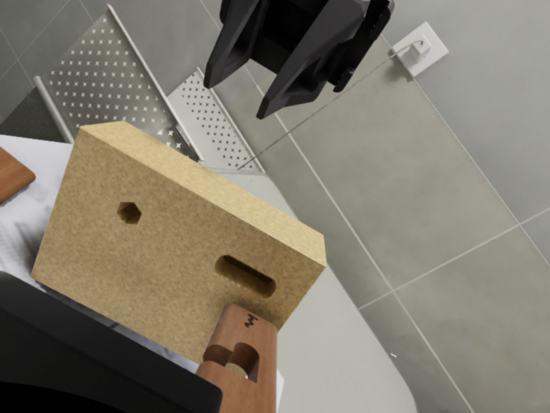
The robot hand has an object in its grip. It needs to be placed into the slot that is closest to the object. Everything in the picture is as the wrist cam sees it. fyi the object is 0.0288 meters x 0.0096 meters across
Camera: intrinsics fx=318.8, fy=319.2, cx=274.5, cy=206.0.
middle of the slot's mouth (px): (245, 277)
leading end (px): (249, 322)
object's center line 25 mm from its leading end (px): (244, 349)
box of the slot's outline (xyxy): [214, 254, 276, 298]
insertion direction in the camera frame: [0.10, -0.32, 0.94]
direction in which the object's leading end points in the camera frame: [0.01, -0.08, 1.00]
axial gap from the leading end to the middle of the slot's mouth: 6.3 mm
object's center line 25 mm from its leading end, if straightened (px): (239, 362)
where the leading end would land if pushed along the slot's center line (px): (251, 314)

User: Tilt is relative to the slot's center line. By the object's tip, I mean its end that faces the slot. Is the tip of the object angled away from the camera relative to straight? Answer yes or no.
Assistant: yes

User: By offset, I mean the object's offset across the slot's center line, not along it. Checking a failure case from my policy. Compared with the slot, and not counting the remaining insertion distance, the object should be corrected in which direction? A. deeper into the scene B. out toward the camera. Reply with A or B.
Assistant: B

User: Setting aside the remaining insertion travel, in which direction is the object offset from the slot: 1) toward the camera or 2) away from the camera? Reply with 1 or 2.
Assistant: 2

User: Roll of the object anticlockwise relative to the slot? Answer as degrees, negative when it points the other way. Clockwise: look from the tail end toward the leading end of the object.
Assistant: 2
